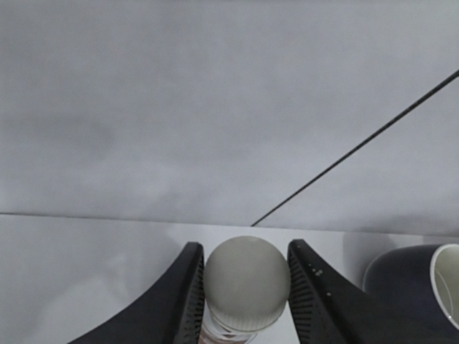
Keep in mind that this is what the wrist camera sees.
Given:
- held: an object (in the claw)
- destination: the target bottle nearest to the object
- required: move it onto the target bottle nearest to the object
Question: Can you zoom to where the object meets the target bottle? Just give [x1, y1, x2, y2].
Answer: [150, 194, 300, 344]
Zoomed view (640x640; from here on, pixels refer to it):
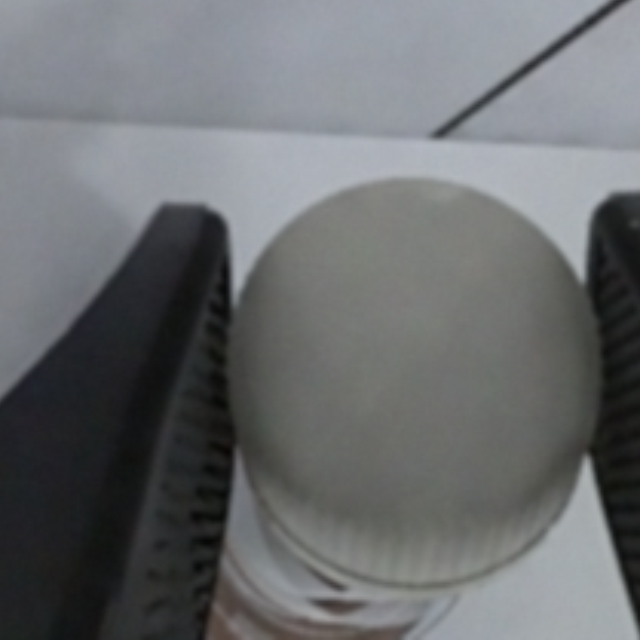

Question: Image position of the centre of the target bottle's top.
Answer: (379, 476)

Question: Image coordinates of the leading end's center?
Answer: (410, 410)

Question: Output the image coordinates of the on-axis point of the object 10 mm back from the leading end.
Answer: (412, 364)

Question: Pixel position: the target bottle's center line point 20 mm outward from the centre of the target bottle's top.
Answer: (459, 463)

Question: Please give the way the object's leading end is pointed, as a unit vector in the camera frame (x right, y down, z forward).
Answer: [0.02, 0.67, 0.74]

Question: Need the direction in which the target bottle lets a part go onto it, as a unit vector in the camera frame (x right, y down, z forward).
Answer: [-0.31, 0.42, 0.85]

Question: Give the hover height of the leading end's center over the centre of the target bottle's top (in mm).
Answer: 9.5

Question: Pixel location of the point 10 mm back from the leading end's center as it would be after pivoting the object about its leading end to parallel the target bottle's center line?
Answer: (451, 399)

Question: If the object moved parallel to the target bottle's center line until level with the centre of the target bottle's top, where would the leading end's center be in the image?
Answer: (375, 419)

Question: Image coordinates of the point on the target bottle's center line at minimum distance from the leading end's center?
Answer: (414, 470)

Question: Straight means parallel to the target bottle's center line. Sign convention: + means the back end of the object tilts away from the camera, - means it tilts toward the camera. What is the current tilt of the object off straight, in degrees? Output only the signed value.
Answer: -15

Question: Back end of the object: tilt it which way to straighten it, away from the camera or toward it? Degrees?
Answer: Away from the camera, 15°

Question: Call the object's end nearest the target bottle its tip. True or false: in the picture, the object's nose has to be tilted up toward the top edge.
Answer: True

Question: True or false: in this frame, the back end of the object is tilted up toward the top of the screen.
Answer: True

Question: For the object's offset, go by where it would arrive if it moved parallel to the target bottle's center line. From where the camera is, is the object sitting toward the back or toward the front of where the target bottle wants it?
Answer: back

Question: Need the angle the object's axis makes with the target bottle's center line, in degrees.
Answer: 25
